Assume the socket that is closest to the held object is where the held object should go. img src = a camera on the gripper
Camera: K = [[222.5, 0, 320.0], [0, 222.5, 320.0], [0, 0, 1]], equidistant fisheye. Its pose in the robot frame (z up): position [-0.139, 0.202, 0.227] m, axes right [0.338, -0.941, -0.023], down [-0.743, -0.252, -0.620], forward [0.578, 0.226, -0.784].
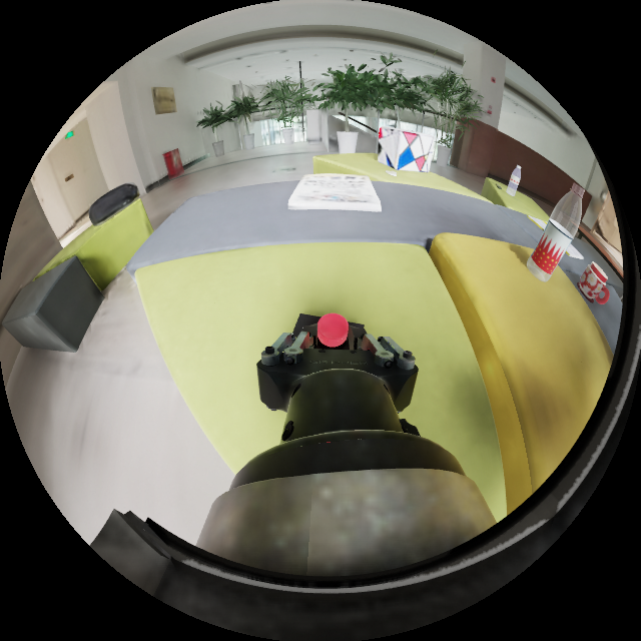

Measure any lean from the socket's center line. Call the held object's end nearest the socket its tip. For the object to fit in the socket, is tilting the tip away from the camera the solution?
No
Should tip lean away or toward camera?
toward
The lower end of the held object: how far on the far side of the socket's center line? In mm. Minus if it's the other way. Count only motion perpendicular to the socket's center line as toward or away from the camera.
+3
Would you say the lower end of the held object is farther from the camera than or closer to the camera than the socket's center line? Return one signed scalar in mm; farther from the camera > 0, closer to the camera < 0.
+3
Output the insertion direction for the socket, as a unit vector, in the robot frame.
[0.00, 0.00, -1.00]
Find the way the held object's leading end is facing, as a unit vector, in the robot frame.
[0.08, 0.04, -1.00]
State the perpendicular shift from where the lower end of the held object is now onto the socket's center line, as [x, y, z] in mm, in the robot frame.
[-3.2, -0.1, 0.0]
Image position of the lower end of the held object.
[332, 334]
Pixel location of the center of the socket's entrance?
[331, 337]
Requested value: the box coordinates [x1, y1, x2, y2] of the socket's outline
[315, 324, 347, 351]
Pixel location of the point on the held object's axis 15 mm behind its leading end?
[332, 327]
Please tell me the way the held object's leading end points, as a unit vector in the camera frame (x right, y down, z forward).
[0.02, 0.55, 0.84]
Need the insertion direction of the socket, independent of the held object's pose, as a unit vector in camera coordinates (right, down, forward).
[0.02, 0.62, 0.78]
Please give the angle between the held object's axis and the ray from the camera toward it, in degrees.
29.6°
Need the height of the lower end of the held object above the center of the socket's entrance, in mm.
1 mm
